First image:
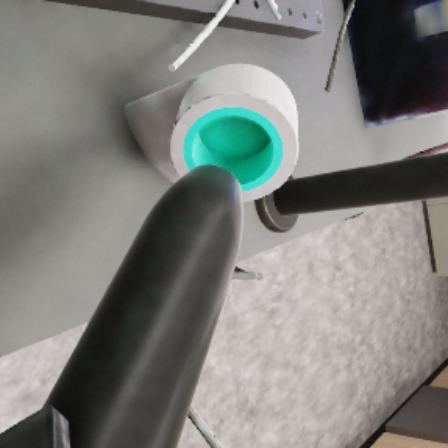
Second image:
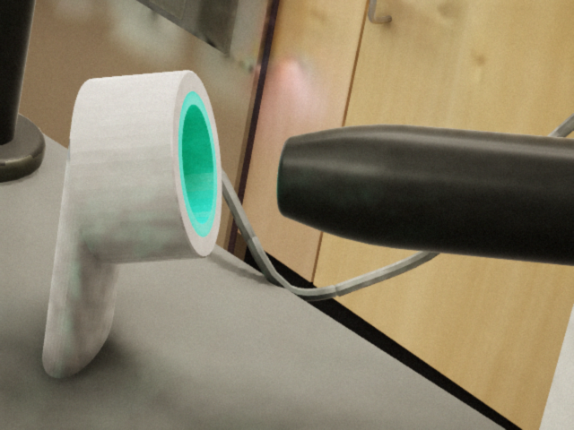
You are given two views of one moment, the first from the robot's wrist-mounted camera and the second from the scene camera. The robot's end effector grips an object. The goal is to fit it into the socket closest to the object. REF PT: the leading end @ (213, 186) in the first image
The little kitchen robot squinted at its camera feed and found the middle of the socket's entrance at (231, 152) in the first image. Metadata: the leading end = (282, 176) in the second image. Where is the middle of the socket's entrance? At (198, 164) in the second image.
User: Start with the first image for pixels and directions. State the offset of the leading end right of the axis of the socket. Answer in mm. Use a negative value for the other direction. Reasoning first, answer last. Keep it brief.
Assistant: Leading end at (213, 186), socket at (231, 152)
Gap along the axis ≈ 26.9 mm
Pushed straight in, it lands at (219, 153)
Its miss has a component of 12.0 px left
Scale that way ≈ 2.14 px/mm
Offset = 12.0 / 2.14 = 5.6 mm
Final answer: -5.6
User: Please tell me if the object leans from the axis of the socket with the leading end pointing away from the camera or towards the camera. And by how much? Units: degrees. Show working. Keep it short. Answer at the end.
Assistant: Leading end at (213, 186)
50 mm back along its center line: (177, 268)
If it were straight, that would be at (198, 265)
The difference has a component of 8.0 px away from the camera
At about 1.95 px/mm, that's 8.0 / 1.95 = 4.1 mm
Its rear end leans asin(4.1 / 50) = 5° that way, so its leading end points towards the camera
Final answer: 5 deg towards
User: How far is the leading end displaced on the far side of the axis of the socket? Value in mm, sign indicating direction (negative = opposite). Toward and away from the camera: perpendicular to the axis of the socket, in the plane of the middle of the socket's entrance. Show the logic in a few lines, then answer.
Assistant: The first image: leading end at (213, 186), socket at (231, 152)
The second image: leading end at (282, 176), socket at (198, 164)
Let g be the gap along the axis, d the offset away from the first image's camera, and s the offset to the right in the first image
s ≈ -5.6 mm
In the first image it looks 15.3 mm out along the axis: 0.52 g + 0.85 d + 0.02 s = 15.3
In the second image it looks 26.1 mm out along the axis: 0.97 g + 0.25 d + 0.06 s = 26.1
Solving: g = 26.8 mm, d = 1.7 mm
Final answer: +1.7
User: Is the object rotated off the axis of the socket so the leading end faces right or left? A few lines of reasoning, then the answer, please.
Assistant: Leading end at (213, 186)
50 mm back along its center line: (177, 268)
If it were straight, that would be at (198, 265)
The difference has a component of 20.5 px left
At about 2.77 px/mm, that's 20.5 / 2.77 = 7.4 mm
Its rear end leans asin(7.4 / 50) = 9° that way, so its leading end points right
Final answer: Right
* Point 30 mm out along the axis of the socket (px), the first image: (226, 189)
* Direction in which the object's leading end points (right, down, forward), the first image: [0.37, -0.66, 0.65]
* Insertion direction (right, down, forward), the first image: [0.23, -0.63, 0.74]
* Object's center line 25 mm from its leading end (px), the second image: (361, 183)
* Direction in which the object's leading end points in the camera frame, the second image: [-0.98, -0.09, 0.16]
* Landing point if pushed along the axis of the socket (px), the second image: (199, 182)
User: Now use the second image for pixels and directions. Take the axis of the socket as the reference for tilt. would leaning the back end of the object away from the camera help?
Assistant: no
